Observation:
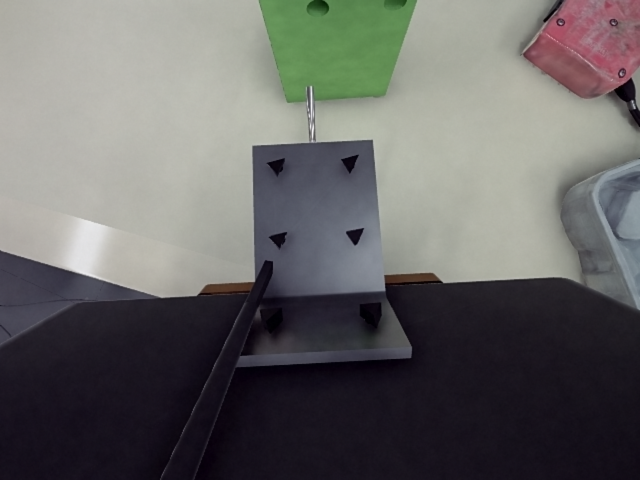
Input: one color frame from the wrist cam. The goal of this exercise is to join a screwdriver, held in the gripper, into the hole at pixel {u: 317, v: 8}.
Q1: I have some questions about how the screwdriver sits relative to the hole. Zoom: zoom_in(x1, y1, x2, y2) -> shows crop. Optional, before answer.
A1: zoom_in(230, 0, 430, 200)
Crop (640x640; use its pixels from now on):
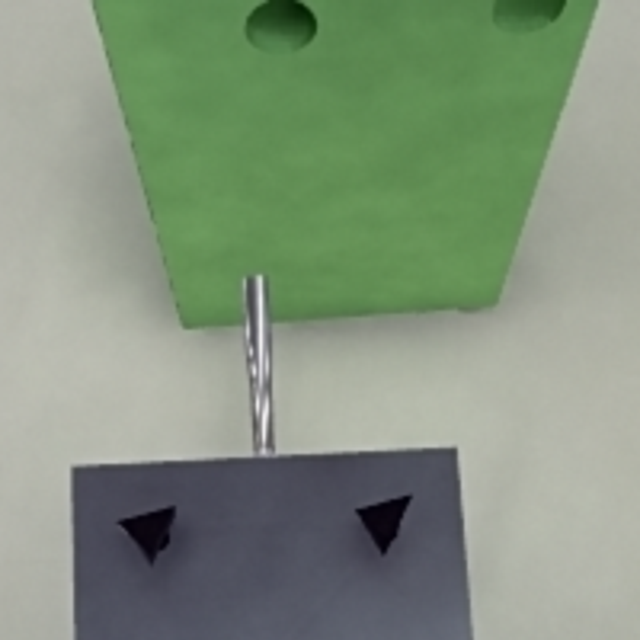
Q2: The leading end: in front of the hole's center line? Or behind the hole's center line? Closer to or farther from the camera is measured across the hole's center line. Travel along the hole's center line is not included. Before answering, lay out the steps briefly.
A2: Leading end at [254, 276], hole at [281, 28]
Gap along the axis ≈ 23.3 mm
Pushed straight in, it lands at [245, 112]
Its miss has a component of 81.3 px away from the viewer
Scale that way ≈ 6.21 px/mm
Offset = 81.3 / 6.21 = 13.1 mm
Final answer: behind
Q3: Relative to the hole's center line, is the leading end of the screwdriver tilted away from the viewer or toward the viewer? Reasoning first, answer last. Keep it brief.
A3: If it were straight, the screwdriver would be seen about 59° from end-on
It's seen about 79° from end-on
Its back end leans 79 - 59 = 20° away from the viewer, so its leading end points toward the viewer
Final answer: toward
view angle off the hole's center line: 48°
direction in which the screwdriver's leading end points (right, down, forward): [-0.05, -0.96, -0.28]
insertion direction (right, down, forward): [-0.06, -1.00, 0.07]
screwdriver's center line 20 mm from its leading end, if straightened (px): [263, 420]
